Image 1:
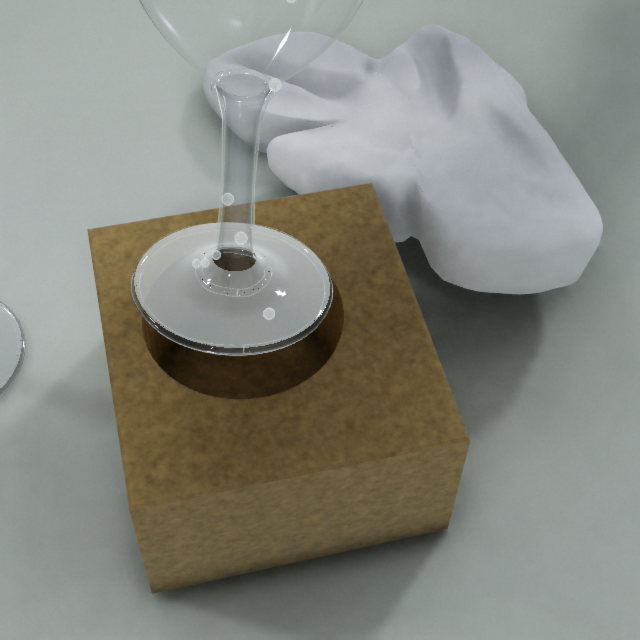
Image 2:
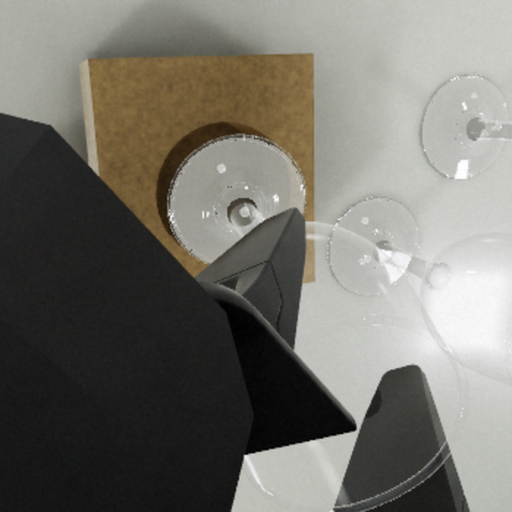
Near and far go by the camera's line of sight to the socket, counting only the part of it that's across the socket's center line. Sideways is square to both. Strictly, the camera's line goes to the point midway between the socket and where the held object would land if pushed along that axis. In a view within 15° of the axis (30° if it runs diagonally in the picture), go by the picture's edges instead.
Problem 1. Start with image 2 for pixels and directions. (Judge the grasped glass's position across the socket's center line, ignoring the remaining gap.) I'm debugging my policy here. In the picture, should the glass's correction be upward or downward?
Upward
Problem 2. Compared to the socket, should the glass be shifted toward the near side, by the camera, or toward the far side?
Toward the near side, 3.2 mm.
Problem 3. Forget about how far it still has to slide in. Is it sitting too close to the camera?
No
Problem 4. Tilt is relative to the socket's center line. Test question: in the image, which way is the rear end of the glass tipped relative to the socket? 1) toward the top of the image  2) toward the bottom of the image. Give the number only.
2
